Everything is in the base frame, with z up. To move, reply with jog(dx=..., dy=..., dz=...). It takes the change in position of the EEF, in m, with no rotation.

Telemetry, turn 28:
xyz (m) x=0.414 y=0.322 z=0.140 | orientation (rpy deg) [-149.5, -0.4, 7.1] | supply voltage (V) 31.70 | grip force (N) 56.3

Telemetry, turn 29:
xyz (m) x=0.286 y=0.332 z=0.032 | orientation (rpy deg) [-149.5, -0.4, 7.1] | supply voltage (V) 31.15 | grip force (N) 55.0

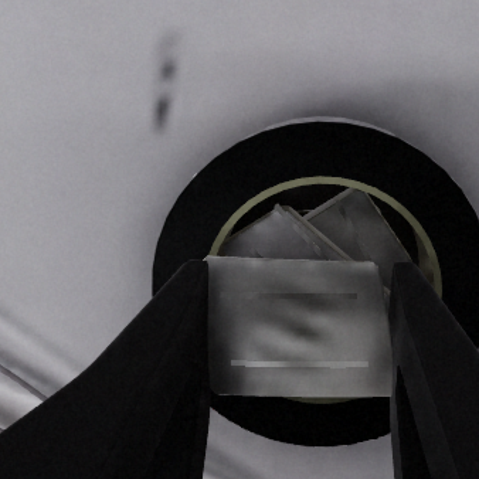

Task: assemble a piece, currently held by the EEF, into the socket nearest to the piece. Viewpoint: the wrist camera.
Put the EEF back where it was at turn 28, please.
jog(dx=0.128, dy=-0.010, dz=0.108)
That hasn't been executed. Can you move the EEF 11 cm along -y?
jog(dx=0.000, dy=-0.110, dz=0.000)
